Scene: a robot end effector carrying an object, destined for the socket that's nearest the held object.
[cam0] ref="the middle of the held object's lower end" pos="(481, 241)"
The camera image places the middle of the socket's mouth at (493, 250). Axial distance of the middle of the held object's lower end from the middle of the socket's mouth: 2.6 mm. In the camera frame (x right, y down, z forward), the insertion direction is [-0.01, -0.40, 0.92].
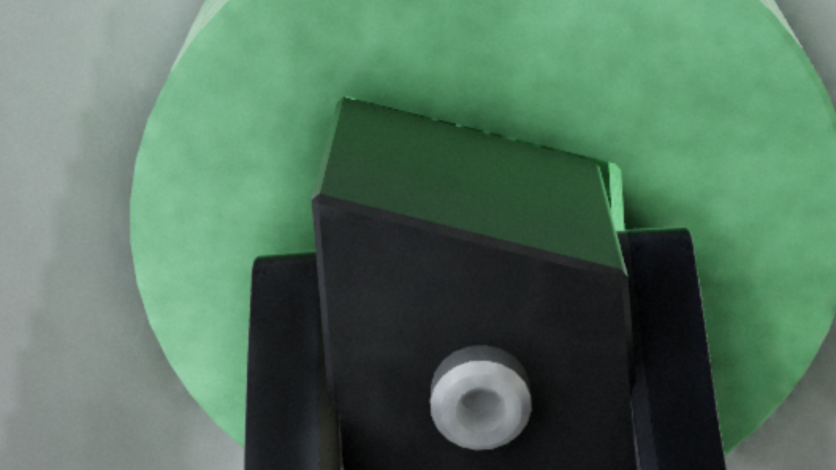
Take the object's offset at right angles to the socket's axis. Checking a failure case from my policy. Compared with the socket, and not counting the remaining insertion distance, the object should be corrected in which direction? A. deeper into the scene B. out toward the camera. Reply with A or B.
A

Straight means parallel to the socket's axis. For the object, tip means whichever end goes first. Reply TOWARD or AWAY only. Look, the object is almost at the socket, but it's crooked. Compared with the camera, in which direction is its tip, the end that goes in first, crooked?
AWAY

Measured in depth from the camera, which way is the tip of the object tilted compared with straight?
Away from the camera

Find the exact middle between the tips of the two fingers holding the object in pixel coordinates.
(481, 283)

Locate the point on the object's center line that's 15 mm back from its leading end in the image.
(483, 312)

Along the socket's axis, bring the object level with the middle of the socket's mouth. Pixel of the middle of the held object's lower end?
(481, 228)

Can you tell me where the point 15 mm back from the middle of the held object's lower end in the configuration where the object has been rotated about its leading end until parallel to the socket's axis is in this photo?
(483, 328)
